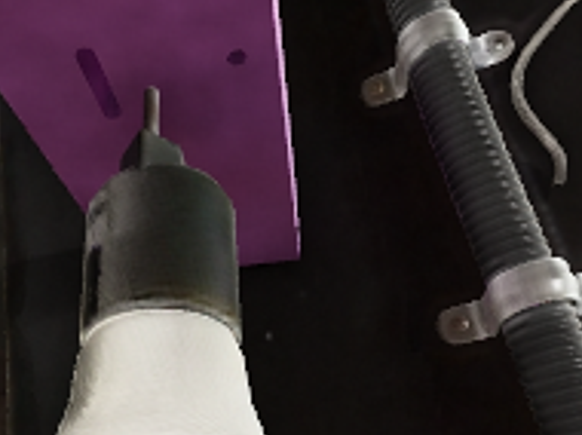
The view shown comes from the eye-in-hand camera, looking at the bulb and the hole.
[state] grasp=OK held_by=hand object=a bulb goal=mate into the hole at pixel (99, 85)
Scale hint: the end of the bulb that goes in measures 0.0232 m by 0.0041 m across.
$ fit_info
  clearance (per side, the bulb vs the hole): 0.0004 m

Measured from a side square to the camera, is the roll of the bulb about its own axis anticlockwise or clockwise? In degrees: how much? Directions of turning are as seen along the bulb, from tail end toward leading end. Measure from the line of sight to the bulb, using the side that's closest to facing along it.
anticlockwise, 14°
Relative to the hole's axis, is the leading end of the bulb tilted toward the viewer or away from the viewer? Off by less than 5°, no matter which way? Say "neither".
away
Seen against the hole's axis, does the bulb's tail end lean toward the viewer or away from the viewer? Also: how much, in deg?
toward, 8°
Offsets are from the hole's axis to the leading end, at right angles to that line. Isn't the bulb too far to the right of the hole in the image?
Yes
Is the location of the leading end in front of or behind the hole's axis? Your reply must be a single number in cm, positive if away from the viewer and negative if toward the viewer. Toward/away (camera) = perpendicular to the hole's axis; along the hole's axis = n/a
0.49
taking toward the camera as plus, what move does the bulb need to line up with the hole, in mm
+4.9 mm
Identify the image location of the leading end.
x=161, y=123
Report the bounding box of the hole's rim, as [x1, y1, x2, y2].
[75, 47, 121, 118]
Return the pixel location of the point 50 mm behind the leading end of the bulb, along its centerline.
x=161, y=293
